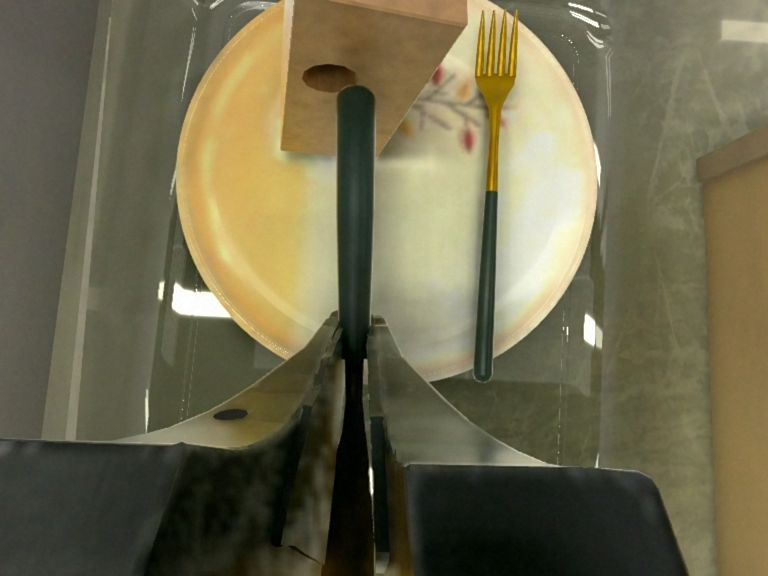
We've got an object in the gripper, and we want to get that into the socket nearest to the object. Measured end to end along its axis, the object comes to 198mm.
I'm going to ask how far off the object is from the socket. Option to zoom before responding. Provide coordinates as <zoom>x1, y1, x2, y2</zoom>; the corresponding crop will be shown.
<zoom>260, 10, 440, 190</zoom>
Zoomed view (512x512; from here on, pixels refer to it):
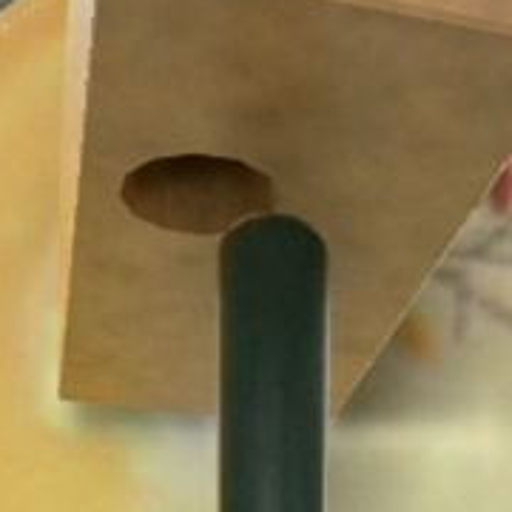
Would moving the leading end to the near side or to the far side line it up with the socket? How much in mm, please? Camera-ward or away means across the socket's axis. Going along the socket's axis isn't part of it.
2 mm to the far side
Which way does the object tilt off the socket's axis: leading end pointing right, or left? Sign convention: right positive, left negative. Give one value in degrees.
1
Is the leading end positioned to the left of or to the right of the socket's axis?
Right
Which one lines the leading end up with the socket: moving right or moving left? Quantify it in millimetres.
9 mm left
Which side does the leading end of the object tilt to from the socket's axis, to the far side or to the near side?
Far side
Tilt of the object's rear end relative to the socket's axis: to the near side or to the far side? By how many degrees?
3° to the near side
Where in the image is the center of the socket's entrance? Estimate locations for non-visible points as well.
(200, 196)
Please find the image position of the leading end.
(273, 226)
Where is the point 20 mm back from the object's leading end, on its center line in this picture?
(272, 385)
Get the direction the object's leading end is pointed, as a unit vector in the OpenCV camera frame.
[0.00, -0.99, 0.14]
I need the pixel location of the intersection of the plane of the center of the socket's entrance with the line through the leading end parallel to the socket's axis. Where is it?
(273, 189)
